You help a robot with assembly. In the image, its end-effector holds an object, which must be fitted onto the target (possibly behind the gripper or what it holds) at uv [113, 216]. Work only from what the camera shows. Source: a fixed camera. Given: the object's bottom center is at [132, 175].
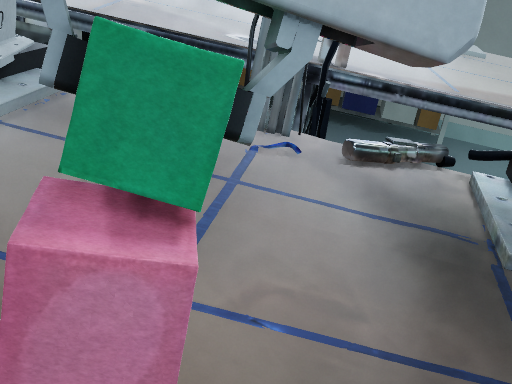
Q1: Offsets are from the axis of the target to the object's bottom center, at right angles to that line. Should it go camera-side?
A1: Yes.
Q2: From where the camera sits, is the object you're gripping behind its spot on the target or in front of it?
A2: Behind
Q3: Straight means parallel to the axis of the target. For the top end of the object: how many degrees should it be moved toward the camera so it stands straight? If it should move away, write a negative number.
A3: +7°
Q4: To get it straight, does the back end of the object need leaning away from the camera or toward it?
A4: Toward the camera
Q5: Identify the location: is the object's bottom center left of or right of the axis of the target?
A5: Right
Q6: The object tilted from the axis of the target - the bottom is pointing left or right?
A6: Left
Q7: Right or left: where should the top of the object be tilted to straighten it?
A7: left
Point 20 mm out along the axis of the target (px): [121, 161]
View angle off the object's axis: 78°
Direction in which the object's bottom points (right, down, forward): [-0.32, 0.93, 0.18]
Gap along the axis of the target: 12.0 mm
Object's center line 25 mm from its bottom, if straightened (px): [142, 106]
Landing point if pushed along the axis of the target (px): [127, 206]
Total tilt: 11°
